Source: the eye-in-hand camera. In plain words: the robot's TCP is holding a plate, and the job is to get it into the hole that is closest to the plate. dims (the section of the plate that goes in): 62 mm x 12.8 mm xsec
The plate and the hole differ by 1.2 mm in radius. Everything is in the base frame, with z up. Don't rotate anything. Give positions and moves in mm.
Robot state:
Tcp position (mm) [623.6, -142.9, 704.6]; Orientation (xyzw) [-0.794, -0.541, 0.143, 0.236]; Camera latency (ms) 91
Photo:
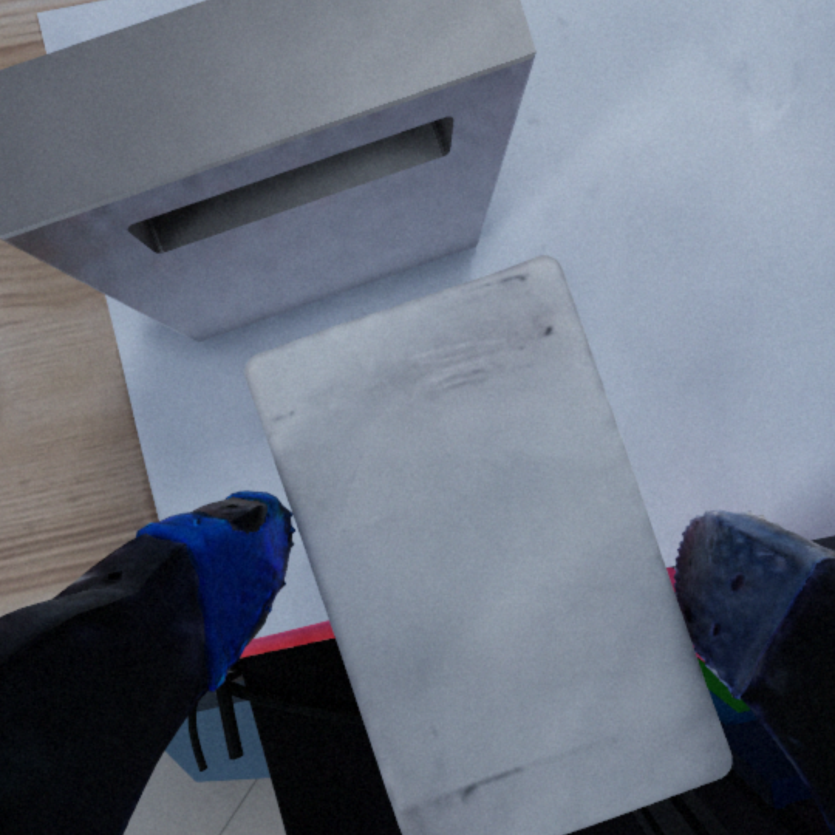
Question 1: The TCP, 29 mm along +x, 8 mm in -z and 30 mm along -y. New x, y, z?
[652.6, -172.9, 696.6]
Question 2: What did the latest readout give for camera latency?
91 ms
